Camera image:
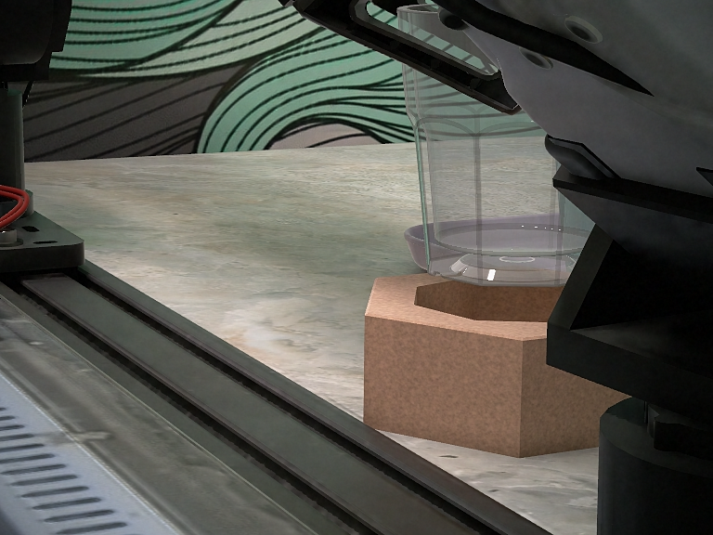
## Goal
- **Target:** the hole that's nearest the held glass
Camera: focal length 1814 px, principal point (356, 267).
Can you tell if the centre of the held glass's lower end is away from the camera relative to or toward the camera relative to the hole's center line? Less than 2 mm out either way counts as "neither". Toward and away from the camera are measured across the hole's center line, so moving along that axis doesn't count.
Away
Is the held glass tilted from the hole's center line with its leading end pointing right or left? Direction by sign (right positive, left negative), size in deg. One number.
1
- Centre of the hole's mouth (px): (519, 298)
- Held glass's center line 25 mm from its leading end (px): (518, 198)
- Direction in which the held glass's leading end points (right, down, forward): [0.00, 0.98, 0.20]
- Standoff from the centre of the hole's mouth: 2.7 mm
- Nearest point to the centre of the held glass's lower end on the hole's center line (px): (519, 290)
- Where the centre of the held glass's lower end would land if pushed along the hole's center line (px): (516, 277)
